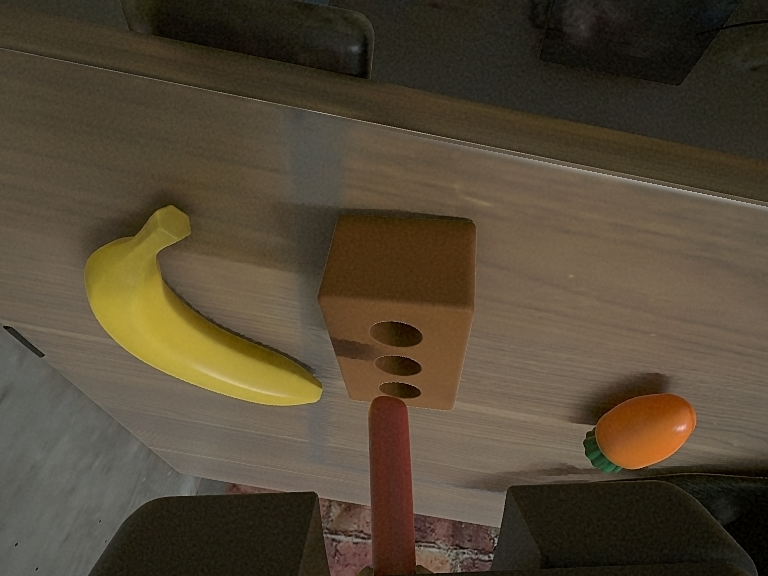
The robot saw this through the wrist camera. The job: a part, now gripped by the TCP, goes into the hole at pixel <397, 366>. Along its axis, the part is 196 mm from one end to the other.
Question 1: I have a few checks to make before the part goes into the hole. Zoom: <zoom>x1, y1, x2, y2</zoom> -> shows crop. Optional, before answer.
<zoom>210, 266, 520, 576</zoom>
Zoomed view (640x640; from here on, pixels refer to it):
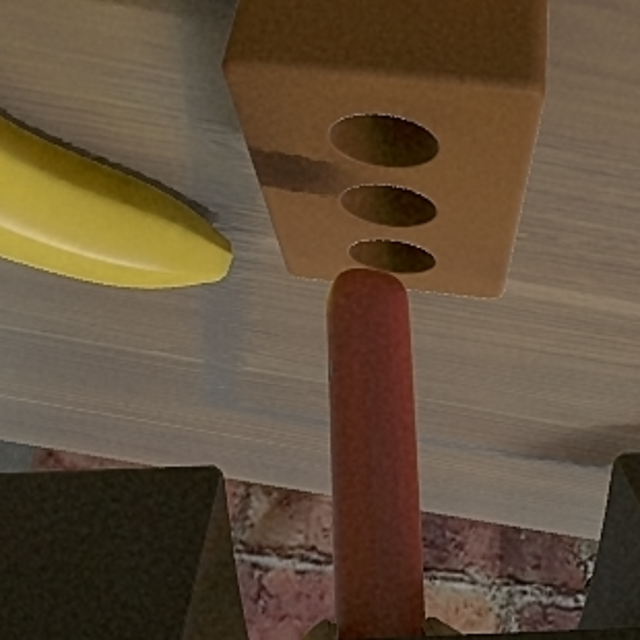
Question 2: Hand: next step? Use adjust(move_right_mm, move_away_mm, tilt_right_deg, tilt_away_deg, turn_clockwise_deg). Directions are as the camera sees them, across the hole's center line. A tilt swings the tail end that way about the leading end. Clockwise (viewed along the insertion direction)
adjust(2.4, 10.0, -5, 5, 0)
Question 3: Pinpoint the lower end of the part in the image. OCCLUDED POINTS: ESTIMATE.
(366, 275)
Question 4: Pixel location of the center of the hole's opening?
(387, 206)
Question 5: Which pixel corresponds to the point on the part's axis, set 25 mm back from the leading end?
(360, 412)
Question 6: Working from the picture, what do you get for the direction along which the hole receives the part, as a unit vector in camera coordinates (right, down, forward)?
[0.13, -0.82, 0.56]
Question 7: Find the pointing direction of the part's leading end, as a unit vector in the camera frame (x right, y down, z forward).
[0.04, -0.77, 0.63]
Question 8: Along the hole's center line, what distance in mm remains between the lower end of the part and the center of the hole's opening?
18.8 mm
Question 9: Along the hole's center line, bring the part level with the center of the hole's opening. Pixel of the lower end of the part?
(378, 183)
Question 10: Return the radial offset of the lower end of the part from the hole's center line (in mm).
10.3
